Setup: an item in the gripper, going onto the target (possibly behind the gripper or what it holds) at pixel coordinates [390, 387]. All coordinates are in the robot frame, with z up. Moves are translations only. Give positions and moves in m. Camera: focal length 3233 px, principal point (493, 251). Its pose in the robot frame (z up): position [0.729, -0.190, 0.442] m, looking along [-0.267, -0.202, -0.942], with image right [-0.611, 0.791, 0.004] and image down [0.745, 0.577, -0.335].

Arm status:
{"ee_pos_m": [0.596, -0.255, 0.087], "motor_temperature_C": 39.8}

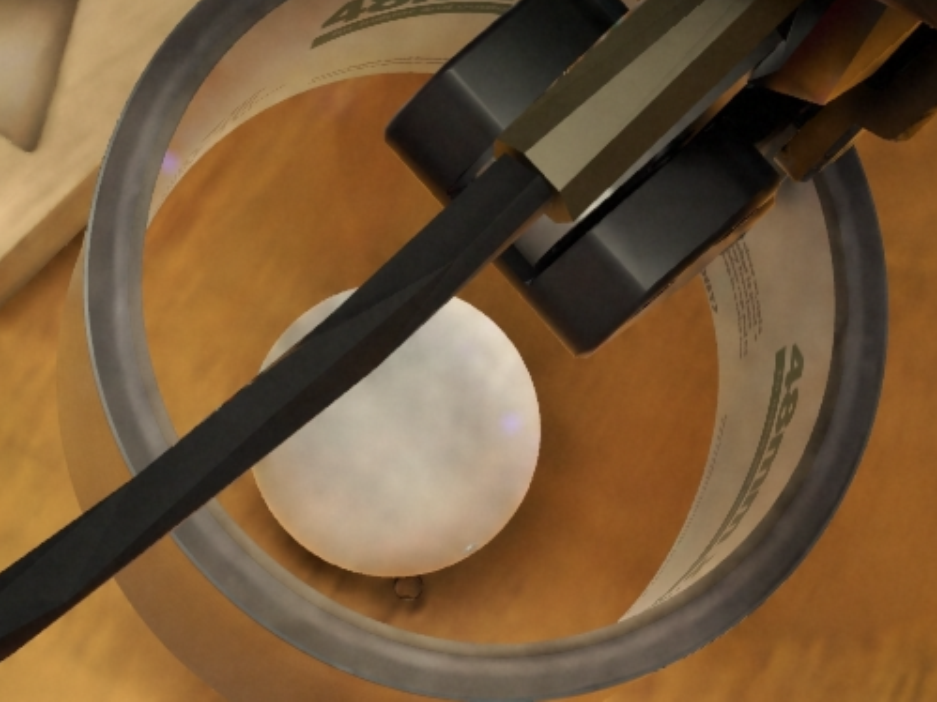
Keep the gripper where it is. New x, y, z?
[0.596, -0.255, 0.087]
